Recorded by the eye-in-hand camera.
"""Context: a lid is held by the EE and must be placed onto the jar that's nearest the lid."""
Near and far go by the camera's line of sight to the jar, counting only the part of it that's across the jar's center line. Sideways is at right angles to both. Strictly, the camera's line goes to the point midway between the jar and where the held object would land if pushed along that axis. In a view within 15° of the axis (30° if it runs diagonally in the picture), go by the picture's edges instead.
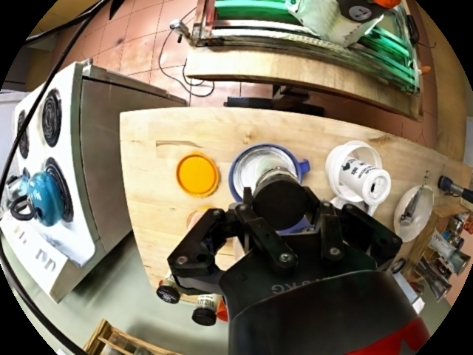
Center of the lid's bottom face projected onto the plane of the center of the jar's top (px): (276, 194)
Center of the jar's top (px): (279, 193)
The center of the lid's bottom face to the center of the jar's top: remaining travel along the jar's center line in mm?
Unclear from this far: roughly 3 to 21 mm. A closer look would help.
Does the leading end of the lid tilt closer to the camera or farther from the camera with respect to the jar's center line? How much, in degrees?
2 degrees closer
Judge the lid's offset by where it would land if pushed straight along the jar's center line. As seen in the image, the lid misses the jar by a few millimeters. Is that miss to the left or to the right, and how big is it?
To the left, 3.7 mm
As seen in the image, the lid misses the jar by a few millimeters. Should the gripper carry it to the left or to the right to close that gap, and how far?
To the right, 3.7 mm
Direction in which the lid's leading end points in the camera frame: [0.04, -0.30, 0.95]
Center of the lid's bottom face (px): (278, 201)
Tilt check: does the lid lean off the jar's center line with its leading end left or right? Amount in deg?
2 degrees left
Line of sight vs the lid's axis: 28 degrees
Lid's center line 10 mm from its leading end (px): (280, 206)
